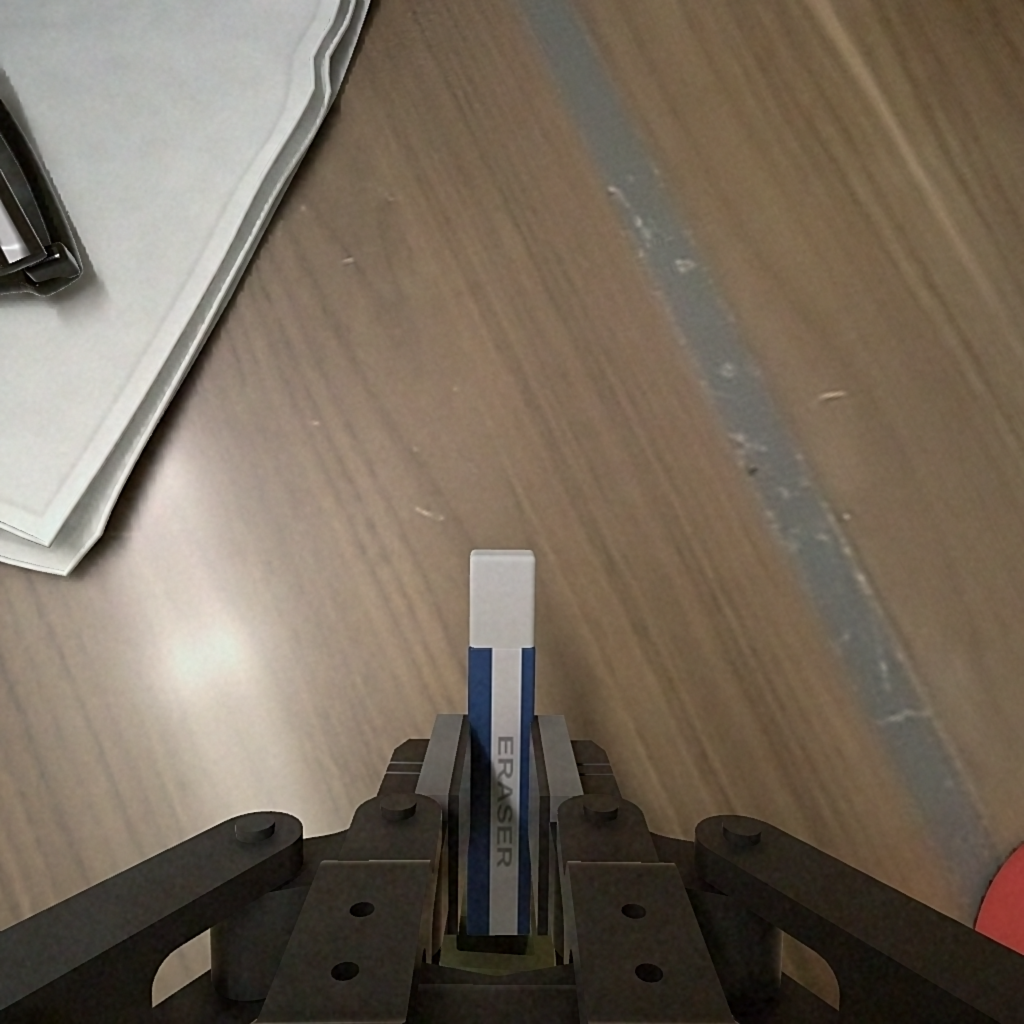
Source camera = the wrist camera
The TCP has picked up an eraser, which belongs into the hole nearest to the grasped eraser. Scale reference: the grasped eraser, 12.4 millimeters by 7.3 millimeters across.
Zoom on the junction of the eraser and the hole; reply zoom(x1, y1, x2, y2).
zoom(360, 724, 660, 1024)
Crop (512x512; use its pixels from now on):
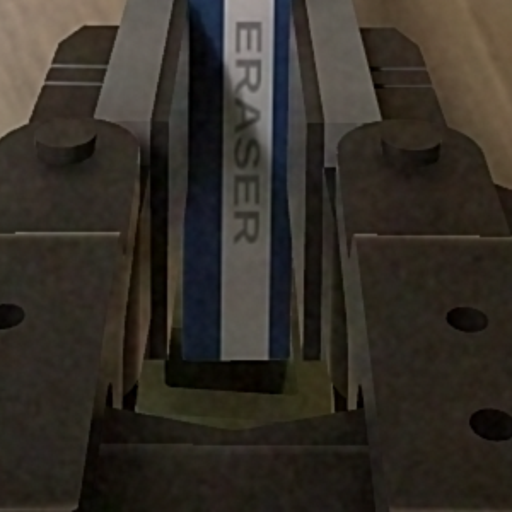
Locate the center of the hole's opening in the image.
(229, 360)
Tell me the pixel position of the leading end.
(236, 341)
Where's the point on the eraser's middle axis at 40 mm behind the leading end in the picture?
(240, 14)
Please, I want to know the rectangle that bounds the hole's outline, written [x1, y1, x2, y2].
[164, 327, 299, 396]
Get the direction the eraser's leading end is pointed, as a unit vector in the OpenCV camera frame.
[-0.01, 0.99, 0.14]
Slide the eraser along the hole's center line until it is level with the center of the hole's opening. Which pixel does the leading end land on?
(231, 371)
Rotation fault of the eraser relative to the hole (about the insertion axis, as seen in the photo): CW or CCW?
CW
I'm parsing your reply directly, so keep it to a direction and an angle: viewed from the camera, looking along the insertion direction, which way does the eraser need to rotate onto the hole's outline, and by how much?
counterclockwise 2°
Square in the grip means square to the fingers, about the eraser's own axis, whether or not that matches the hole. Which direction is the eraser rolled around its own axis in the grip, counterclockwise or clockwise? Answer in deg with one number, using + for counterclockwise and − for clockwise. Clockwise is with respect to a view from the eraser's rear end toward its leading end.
1
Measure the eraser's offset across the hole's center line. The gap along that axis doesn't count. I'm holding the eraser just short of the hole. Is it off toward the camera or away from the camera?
It's off toward the camera.
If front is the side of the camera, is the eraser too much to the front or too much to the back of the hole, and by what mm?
Too much to the front, 2 mm.
